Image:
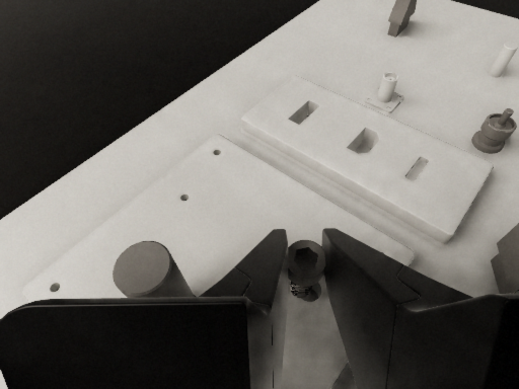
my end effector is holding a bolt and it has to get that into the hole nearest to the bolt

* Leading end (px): (300, 287)
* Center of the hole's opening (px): (309, 289)
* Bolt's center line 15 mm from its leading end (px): (303, 273)
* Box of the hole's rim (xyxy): [297, 278, 321, 301]
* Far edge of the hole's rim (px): (311, 278)
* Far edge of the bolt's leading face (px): (302, 276)
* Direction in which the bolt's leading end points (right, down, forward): [0.04, 0.54, 0.84]
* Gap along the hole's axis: 0.9 mm
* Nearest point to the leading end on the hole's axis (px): (309, 288)
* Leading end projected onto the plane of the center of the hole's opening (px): (300, 287)

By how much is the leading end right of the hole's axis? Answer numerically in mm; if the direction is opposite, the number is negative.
-3.4

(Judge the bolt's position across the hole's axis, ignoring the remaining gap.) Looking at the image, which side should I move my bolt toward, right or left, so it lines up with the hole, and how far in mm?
Right, 3.4 mm

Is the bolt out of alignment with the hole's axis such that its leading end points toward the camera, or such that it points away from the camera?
Away

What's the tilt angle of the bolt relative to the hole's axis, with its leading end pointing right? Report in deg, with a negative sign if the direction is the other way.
-1
